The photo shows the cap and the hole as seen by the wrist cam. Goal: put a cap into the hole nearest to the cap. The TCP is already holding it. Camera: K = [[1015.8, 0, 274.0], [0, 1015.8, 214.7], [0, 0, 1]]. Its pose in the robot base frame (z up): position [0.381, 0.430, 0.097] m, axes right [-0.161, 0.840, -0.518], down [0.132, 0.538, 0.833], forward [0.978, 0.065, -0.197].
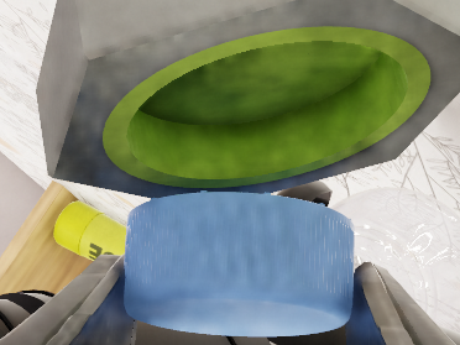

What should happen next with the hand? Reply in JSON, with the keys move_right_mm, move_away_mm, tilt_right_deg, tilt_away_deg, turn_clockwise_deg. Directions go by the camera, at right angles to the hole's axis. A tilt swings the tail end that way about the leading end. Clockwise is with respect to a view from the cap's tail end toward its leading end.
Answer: {"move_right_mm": 6.6, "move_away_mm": -23.6, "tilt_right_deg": 14, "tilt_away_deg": -4, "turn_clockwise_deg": 0}
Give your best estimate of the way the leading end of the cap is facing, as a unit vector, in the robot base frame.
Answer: [0.14, -0.47, -0.87]
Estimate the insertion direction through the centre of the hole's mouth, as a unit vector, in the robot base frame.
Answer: [0.25, -0.64, -0.72]
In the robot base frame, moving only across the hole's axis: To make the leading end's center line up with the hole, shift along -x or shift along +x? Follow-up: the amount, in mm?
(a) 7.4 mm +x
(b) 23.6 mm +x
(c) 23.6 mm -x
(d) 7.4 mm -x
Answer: c
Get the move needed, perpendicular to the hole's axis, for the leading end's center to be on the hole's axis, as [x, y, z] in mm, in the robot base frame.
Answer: [-23.6, -2.4, -6.0]
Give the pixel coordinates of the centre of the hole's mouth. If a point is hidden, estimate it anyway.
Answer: [268, 118]
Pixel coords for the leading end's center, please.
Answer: [241, 223]
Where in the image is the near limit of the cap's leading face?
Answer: [229, 189]
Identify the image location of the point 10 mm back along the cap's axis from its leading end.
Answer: [238, 291]
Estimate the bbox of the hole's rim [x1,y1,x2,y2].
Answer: [127, 41, 407, 179]
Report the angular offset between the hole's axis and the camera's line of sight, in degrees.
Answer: 64.6
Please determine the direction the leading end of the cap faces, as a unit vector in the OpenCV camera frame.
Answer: [0.04, -0.96, 0.28]
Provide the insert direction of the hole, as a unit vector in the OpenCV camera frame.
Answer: [-0.21, -0.92, 0.34]
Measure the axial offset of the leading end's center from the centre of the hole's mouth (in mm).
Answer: 4.2
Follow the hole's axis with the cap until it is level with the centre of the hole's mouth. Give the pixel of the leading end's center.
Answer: [235, 197]
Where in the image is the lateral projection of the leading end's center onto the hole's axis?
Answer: [275, 148]
